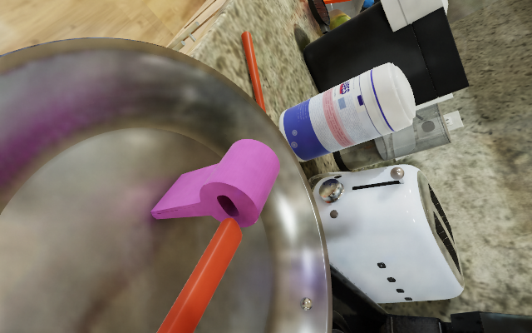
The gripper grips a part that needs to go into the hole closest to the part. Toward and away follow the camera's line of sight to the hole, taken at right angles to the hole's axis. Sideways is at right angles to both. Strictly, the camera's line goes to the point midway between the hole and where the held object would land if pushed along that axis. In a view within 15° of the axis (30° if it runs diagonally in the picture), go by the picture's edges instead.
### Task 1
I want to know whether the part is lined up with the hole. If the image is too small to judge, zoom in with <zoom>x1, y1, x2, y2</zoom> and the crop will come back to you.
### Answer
<zoom>180, 180, 320, 320</zoom>
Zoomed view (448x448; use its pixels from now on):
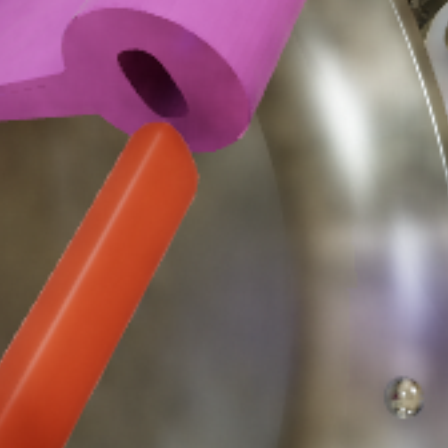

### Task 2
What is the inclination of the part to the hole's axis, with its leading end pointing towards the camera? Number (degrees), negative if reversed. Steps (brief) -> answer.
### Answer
If it were straight, the part would be seen about 57° from end-on
It's seen about 51° from end-on
Its rear end leans 57 - 51 = 6° towards the camera, so its leading end points away from the camera
=> -6
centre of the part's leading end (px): (176, 142)
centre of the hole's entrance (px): (153, 84)
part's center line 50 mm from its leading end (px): (40, 389)
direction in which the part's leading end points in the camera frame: [0.30, -0.54, 0.79]
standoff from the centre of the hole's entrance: 7.2 mm
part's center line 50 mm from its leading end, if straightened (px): (39, 405)
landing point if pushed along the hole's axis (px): (191, 114)
